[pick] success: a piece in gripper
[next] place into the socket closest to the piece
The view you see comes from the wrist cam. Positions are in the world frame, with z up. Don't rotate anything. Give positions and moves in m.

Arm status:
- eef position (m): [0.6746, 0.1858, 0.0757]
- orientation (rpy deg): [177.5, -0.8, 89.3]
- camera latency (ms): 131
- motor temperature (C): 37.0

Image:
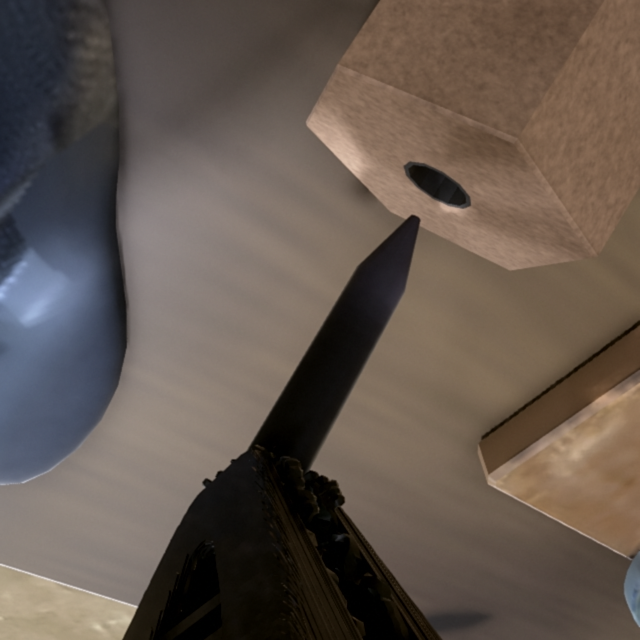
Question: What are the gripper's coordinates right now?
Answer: [0.6746, 0.1858, 0.0757]
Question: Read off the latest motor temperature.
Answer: 37.0 C
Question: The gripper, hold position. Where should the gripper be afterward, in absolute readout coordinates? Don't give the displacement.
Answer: [0.6746, 0.1858, 0.0757]
